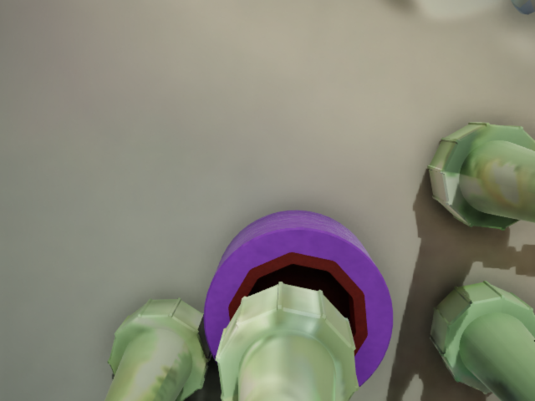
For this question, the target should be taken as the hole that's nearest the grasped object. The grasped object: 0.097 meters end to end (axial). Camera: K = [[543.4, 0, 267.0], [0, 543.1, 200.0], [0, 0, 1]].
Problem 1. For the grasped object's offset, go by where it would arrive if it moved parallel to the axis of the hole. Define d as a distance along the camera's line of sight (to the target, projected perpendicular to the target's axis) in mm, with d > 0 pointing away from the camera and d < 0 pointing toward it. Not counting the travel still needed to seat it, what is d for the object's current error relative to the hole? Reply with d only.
-1.7
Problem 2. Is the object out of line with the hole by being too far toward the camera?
Yes
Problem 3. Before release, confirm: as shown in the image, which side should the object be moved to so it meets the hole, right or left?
Right
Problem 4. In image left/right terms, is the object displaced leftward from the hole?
Yes
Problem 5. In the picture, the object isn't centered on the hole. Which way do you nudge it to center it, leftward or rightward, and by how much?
Rightward, 3.1 mm
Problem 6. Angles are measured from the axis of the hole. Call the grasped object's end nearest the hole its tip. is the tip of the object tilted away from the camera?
no
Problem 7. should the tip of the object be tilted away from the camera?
yes
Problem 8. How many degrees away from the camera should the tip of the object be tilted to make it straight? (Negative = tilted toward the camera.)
3°
